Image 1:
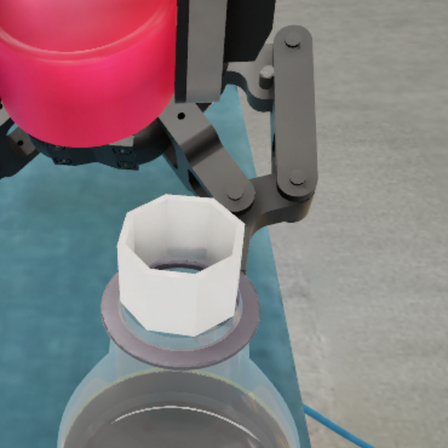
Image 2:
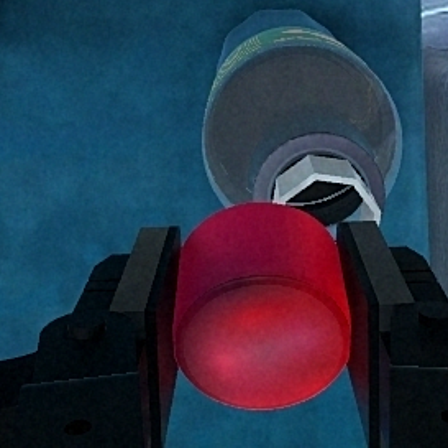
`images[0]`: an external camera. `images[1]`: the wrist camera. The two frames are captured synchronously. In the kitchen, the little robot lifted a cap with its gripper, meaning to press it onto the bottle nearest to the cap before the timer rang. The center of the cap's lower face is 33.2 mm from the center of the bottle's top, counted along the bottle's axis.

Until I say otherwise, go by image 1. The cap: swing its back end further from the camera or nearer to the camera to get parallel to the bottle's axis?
Further

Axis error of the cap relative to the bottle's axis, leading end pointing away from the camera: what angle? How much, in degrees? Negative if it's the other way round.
17.2

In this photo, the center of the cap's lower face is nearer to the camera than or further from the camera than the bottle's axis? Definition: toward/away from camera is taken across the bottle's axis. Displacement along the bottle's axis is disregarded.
Further

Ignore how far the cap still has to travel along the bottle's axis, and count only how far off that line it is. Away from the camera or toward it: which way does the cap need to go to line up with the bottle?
toward
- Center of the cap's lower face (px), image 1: (87, 74)
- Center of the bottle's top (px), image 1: (181, 234)
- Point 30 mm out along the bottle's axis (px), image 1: (184, 99)
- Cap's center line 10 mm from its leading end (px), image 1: (81, 29)
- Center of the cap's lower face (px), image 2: (259, 270)
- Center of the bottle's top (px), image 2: (327, 225)
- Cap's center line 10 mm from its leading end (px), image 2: (261, 308)
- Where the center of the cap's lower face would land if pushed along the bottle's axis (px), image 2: (255, 211)
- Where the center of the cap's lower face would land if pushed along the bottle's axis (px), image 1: (98, 223)

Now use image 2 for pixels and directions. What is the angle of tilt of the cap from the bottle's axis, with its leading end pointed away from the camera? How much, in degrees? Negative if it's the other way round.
-17.0

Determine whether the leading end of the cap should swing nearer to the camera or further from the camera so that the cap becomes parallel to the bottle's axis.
Further
